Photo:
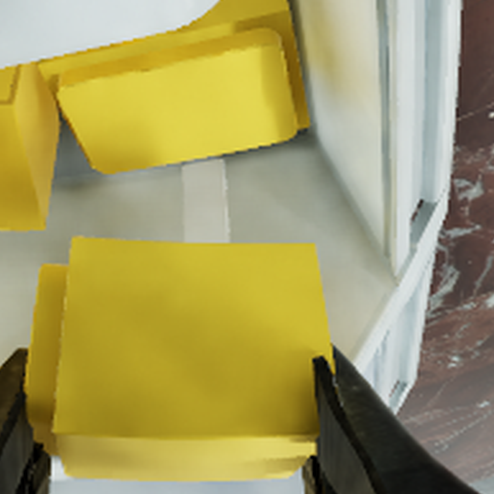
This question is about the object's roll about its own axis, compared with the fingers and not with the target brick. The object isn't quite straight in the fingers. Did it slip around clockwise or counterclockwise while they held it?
It slipped around clockwise, 6 degrees.
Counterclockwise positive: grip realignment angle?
+6°
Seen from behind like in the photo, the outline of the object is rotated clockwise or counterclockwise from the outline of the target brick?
clockwise
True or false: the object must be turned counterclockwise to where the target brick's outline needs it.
True
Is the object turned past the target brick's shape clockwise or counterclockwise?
clockwise
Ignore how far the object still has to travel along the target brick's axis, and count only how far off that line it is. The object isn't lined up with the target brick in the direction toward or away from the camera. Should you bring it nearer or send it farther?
Nearer
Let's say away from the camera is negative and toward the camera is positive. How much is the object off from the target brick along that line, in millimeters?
-13 mm
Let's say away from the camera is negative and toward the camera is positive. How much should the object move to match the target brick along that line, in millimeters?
+13 mm
